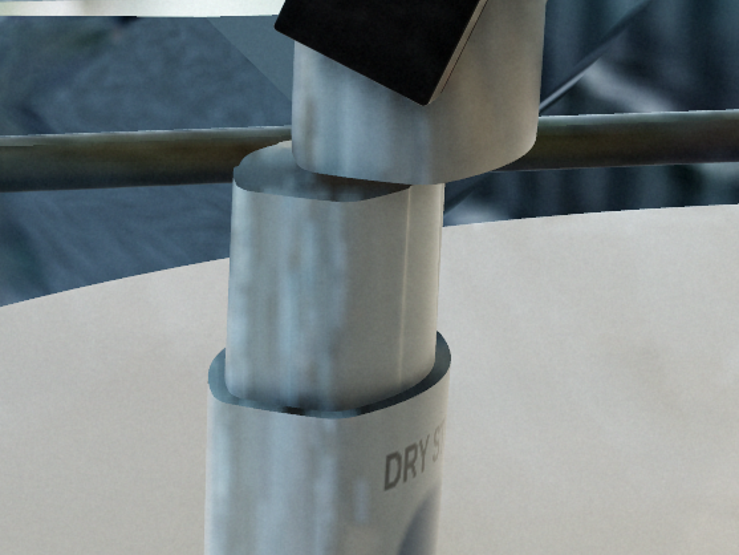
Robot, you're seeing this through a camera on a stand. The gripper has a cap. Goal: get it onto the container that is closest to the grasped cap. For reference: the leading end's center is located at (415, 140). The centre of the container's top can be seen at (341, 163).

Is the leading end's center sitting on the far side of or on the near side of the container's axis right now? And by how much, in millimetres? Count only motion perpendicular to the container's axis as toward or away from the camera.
5.5 mm to the far side

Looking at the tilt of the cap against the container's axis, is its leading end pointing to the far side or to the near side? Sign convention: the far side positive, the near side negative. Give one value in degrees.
+1

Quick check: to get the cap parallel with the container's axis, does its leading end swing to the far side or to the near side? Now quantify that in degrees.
1 degree to the near side

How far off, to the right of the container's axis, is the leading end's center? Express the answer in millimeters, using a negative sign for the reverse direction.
+9.4

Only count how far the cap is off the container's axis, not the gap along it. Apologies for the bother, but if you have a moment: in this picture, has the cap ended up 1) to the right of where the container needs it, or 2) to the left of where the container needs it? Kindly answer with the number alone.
1

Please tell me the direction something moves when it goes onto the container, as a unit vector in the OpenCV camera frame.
[-0.02, 0.95, 0.30]

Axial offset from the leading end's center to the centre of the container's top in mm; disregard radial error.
2.3 mm

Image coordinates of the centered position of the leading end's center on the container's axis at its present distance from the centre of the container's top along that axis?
(342, 146)

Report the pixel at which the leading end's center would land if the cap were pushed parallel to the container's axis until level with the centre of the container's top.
(414, 157)

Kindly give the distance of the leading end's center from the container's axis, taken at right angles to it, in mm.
10.9
